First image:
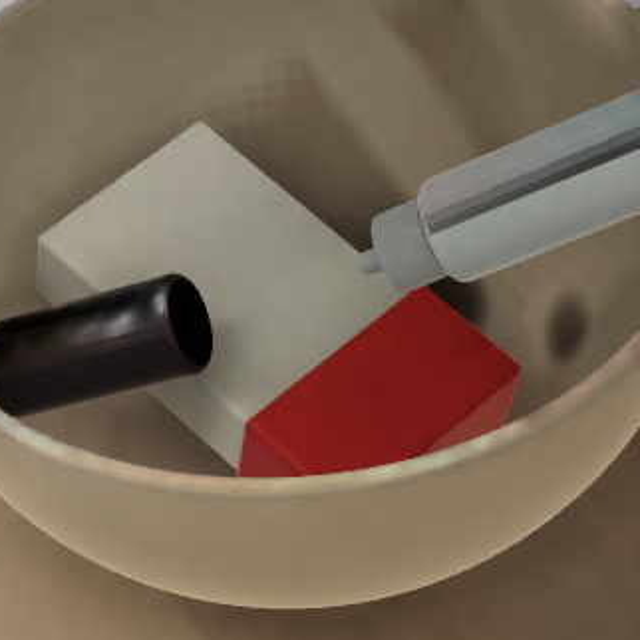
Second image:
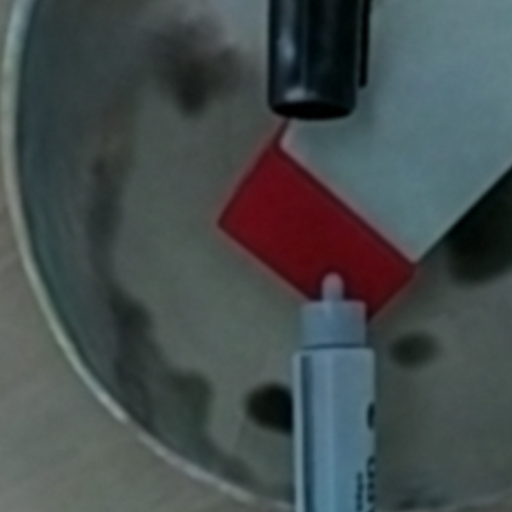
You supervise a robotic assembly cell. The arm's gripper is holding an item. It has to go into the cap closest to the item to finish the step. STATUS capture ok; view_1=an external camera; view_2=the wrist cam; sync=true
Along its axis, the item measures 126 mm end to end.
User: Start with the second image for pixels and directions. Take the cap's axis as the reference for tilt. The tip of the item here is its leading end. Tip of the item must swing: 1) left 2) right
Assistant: 2
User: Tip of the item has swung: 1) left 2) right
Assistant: 1
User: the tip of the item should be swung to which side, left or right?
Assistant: right
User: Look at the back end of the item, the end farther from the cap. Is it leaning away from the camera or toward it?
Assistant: Toward it
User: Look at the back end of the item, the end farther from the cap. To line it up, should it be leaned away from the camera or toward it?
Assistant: Away
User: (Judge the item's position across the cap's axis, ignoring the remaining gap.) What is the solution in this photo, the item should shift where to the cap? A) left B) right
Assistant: A
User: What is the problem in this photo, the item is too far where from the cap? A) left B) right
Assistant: B
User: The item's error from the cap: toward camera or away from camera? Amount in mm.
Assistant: Away from camera, 2 mm.
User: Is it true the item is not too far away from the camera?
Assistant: No
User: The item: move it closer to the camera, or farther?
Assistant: Closer
